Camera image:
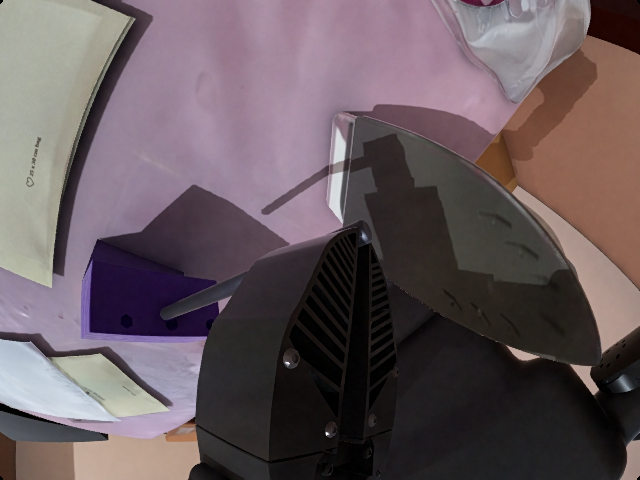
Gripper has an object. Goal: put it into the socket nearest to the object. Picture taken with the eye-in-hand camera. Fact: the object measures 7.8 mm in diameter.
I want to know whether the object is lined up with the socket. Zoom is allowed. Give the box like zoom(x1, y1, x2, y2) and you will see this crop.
zoom(110, 250, 210, 350)
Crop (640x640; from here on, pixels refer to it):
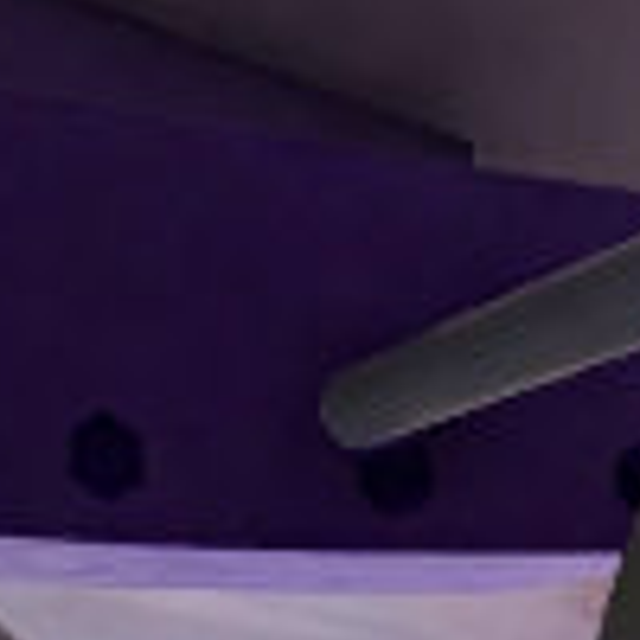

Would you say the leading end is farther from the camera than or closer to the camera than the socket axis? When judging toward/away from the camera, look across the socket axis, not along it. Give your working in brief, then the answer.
Leading end at (351, 409), socket at (396, 474)
Gap along the axis ≈ 8.9 mm
Pushed straight in, it lands at (319, 422)
Its miss has a component of 52.8 px closer to the camera
Scale that way ≈ 8.14 px/mm
Offset = 52.8 / 8.14 = 6.5 mm
So: Closer

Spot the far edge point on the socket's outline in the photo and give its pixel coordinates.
(431, 460)

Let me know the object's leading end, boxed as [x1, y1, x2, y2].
[316, 371, 385, 448]

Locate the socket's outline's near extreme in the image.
(359, 488)

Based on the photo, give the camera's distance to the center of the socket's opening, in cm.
19.7 cm

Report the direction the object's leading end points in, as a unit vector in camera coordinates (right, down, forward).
[-0.81, 0.36, 0.47]

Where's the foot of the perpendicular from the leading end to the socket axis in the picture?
(430, 463)
